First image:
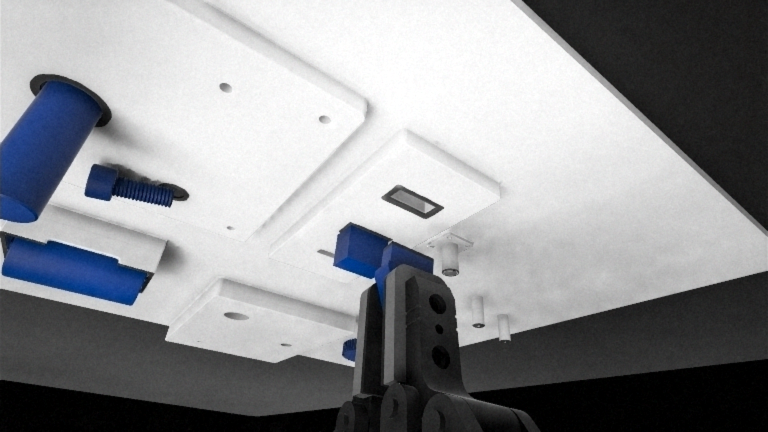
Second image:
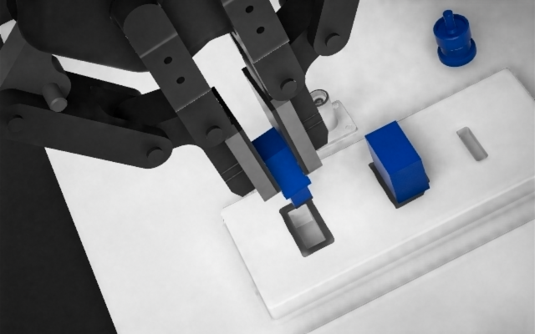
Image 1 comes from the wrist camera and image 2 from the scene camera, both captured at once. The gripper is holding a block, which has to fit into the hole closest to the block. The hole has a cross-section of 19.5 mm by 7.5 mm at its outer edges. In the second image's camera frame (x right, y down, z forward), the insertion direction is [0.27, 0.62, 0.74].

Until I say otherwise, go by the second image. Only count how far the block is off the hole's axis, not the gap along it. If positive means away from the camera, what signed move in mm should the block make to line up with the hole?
+0.9 mm
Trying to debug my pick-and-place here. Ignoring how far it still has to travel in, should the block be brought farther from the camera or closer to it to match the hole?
Farther
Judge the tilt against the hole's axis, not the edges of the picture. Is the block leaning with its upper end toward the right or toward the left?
Its upper end is leaning toward the left.
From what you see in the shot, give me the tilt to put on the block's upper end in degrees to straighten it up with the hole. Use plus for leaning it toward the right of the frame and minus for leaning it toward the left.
3°
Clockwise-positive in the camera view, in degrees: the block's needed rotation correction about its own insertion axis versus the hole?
7°
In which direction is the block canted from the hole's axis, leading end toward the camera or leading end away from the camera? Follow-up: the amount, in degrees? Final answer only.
away, 6 degrees
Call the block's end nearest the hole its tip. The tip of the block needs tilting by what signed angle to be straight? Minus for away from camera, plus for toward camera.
+6°
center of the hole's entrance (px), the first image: (413, 203)
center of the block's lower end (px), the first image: (408, 253)
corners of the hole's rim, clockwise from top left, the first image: (388, 197), (399, 189), (437, 208), (425, 215)
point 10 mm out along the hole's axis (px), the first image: (412, 224)
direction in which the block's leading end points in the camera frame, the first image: [0.11, -0.77, 0.63]
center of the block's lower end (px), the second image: (291, 185)
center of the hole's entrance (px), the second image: (306, 225)
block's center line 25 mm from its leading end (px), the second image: (269, 145)
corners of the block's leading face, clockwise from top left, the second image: (269, 173), (286, 162), (313, 197), (296, 209)
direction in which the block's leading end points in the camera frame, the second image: [0.29, 0.52, 0.81]
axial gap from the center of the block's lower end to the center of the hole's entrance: 23.2 mm
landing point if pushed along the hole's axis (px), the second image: (308, 226)
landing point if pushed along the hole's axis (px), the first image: (410, 202)
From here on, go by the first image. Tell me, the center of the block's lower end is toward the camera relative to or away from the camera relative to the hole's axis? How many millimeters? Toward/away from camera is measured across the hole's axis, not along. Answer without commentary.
toward, 0.1 mm
